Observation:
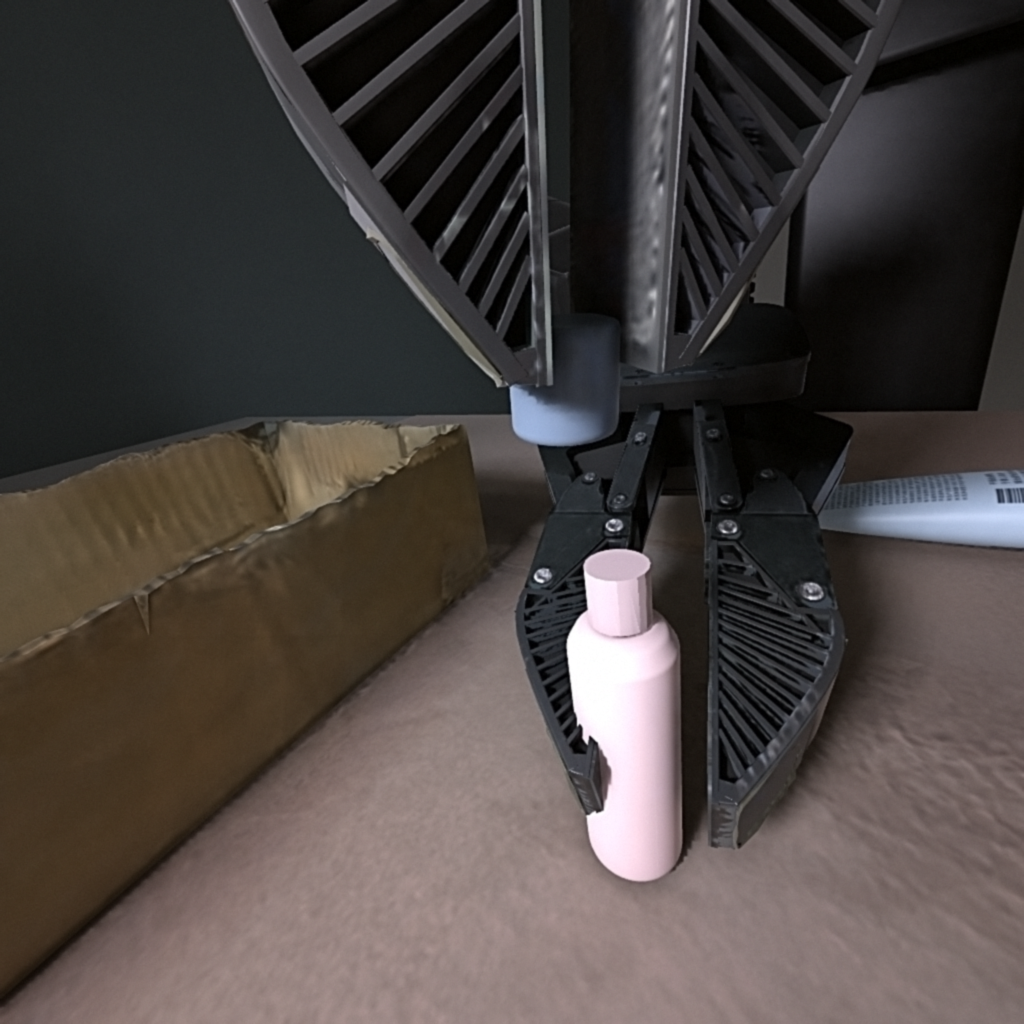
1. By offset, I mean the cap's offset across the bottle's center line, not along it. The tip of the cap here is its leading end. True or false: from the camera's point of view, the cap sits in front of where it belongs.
True
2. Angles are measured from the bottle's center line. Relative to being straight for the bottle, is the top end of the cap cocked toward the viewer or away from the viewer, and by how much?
Toward the viewer, 6°
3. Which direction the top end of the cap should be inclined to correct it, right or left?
It should be inclined to the left.
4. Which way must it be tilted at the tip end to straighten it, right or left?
right
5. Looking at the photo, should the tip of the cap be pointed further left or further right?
It should be pointed further right.
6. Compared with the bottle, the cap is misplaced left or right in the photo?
Left
